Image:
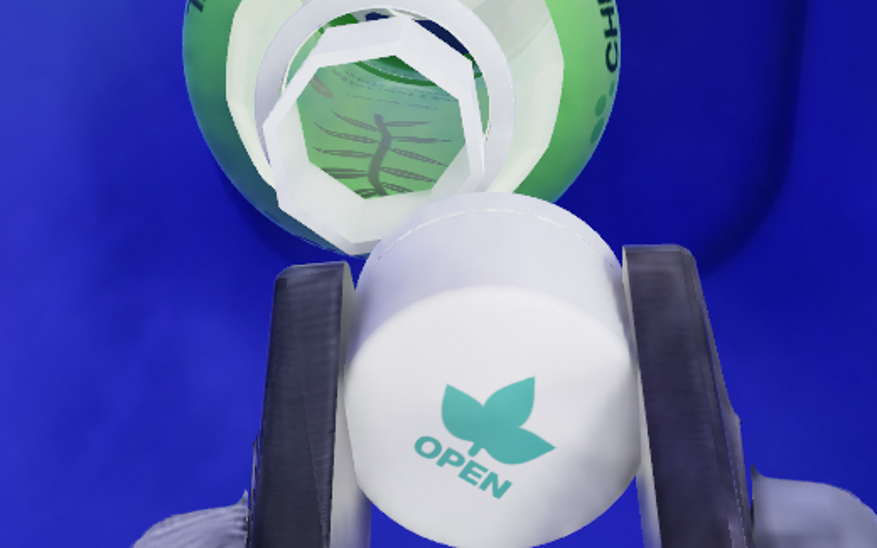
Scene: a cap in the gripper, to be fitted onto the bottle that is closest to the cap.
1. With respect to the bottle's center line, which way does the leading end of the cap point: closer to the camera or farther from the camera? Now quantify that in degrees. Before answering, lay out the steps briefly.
If it were straight, the cap would be seen about 22° from end-on
It's seen about 30° from end-on
Its back end leans 30 - 22 = 8° farther from the camera, so its leading end points closer to the camera
Answer: 8° closer

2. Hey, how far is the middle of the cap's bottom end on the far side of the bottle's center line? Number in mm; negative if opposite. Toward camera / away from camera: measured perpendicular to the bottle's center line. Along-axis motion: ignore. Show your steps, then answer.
Leading end at (491, 317), bottle at (373, 150)
Gap along the axis ≈ 8.7 mm
Pushed straight on, it lands at (490, 288)
Its miss has a component of 125.3 px farther from the camera
Scale that way ≈ 8.53 px/mm
Offset = 125.3 / 8.53 = 14.7 mm
Answer: 14.7

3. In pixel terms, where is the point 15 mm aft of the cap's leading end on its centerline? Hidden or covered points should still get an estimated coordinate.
(491, 394)

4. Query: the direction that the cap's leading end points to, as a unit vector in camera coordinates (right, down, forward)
[0.06, -0.43, 0.90]

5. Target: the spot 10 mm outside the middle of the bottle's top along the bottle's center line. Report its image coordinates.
(365, 176)

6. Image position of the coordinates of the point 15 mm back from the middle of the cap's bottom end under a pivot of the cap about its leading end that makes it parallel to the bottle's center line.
(492, 376)

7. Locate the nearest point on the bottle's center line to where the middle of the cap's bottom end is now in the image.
(366, 172)
